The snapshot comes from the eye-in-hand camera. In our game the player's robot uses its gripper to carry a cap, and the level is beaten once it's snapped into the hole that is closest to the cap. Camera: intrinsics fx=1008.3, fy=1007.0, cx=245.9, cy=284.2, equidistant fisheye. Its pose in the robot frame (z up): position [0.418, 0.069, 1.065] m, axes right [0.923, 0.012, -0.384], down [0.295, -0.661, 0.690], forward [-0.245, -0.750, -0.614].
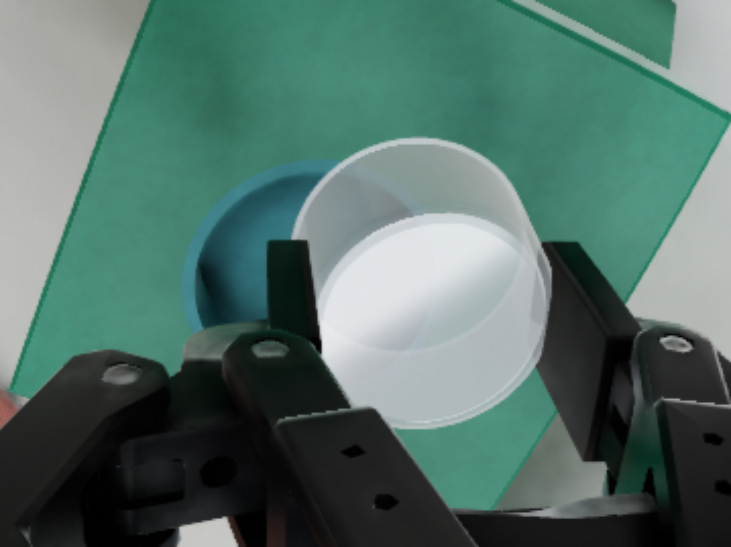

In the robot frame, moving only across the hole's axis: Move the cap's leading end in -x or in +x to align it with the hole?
-x
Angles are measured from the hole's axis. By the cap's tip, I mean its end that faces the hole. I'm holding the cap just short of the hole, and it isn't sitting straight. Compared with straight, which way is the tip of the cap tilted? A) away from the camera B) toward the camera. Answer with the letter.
B
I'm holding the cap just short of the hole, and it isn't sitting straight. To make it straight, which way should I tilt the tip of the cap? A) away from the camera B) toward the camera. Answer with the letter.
A
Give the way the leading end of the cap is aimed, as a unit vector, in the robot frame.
[-0.36, -0.33, -0.88]
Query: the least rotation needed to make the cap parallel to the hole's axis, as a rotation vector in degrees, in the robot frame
[-3, 0, 1]
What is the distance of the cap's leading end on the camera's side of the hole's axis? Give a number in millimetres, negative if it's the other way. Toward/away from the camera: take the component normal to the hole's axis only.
5
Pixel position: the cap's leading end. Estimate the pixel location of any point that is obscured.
[410, 251]
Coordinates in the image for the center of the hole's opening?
[315, 287]
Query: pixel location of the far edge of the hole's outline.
[340, 388]
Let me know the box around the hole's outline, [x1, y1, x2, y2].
[195, 172, 435, 390]
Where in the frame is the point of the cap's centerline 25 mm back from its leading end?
[430, 321]
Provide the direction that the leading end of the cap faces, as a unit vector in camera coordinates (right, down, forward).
[0.00, -0.49, 0.87]
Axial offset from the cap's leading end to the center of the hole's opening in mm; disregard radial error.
4 mm
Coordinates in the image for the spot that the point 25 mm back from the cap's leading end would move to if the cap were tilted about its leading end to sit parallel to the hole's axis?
[431, 314]
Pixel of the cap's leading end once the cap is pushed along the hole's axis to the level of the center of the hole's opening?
[407, 243]
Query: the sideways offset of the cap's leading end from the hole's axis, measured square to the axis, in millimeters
20 mm
